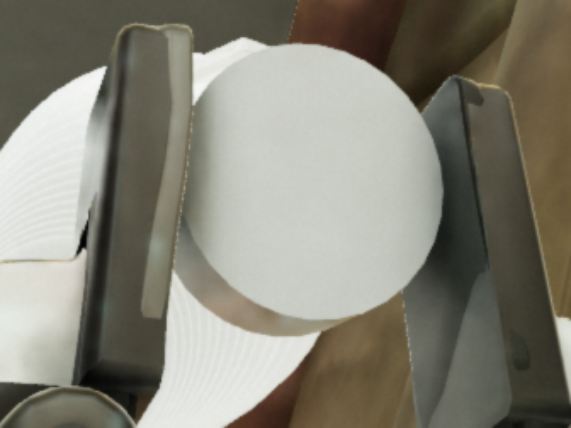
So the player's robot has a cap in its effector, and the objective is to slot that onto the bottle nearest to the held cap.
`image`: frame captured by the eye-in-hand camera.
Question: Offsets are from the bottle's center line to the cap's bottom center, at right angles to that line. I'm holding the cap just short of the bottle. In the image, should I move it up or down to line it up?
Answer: up

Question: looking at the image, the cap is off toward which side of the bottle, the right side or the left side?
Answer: the right side
